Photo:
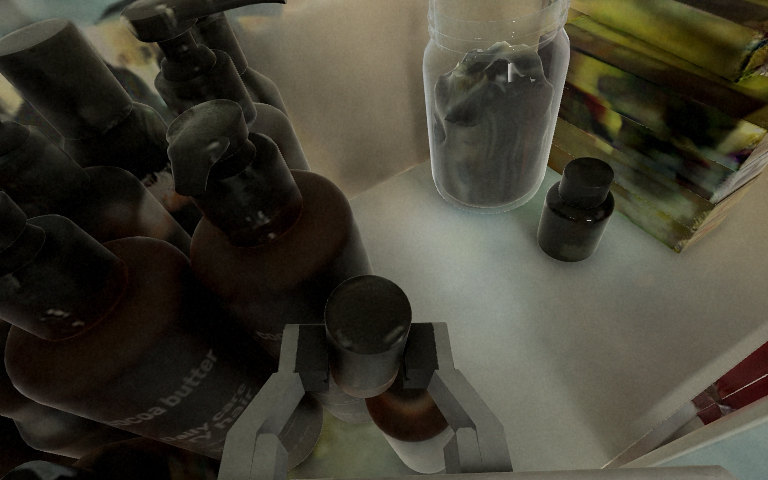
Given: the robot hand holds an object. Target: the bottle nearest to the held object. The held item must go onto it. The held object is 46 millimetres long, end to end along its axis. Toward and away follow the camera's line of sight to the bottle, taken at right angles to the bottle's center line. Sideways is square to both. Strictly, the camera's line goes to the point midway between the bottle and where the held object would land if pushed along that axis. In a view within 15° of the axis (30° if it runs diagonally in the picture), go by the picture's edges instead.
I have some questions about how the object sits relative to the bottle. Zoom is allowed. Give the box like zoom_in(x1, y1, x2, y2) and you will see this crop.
zoom_in(280, 250, 510, 480)
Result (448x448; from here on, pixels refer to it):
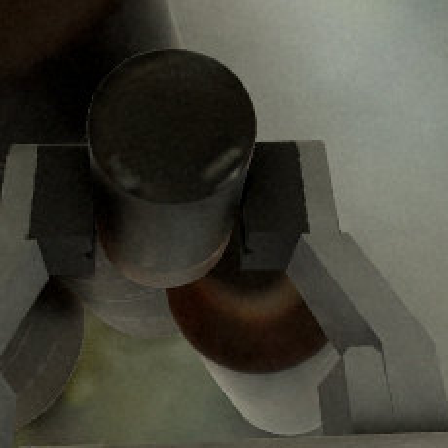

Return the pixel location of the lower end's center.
(164, 220)

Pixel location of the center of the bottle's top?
(252, 258)

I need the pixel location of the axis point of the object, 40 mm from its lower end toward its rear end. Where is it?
(171, 134)

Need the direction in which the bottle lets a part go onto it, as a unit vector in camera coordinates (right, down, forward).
[0.17, 0.61, 0.78]

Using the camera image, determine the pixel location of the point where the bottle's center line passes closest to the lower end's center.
(241, 228)

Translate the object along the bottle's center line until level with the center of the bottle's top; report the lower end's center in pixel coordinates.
(181, 251)

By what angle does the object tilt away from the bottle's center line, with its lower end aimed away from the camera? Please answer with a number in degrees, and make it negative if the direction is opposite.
7

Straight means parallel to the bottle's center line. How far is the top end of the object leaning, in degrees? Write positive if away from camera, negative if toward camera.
-7°

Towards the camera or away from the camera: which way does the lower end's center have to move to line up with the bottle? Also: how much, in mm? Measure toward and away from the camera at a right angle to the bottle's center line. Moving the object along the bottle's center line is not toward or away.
Towards, 8.8 mm

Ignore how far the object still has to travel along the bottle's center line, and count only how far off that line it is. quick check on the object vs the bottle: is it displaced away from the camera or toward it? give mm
away from the camera, 8.8 mm

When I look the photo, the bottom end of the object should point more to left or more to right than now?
right

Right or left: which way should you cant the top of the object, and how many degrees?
Left, 12 degrees
